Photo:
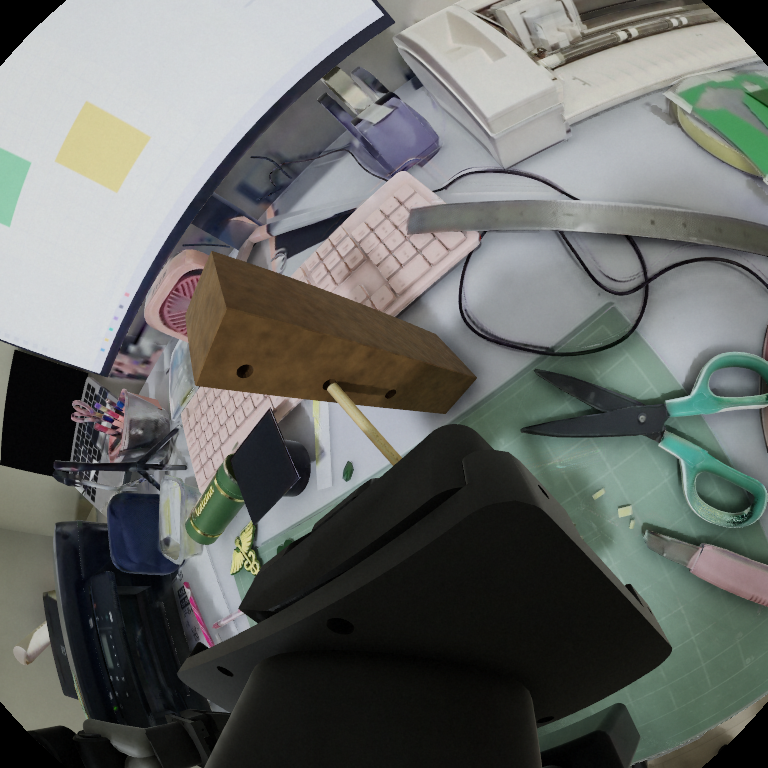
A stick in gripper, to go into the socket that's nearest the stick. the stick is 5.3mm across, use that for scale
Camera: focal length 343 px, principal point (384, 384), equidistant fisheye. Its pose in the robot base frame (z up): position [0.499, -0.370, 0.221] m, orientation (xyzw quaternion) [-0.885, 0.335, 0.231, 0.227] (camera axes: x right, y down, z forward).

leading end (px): (330, 385)
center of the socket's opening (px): (329, 384)
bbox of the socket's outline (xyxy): [322, 379, 336, 390]
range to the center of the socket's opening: 15.7 cm

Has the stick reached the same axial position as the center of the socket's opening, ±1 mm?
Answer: yes
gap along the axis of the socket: 0.9 mm
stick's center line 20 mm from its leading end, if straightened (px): (349, 417)
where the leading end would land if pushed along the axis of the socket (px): (330, 384)

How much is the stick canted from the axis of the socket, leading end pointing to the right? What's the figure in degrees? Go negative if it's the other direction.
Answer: -10

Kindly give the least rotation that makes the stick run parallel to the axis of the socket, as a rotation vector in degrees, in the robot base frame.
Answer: [-24, 0, 1]

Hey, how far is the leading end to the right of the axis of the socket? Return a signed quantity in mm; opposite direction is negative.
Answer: 0.3

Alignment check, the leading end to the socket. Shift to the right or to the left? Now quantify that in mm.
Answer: left, 0.3 mm

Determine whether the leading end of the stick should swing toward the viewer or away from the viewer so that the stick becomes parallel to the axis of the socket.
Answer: away

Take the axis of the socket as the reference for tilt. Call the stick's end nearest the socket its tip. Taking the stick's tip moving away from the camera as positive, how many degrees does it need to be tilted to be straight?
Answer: 22°

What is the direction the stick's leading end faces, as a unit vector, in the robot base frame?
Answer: [0.02, 0.91, 0.41]
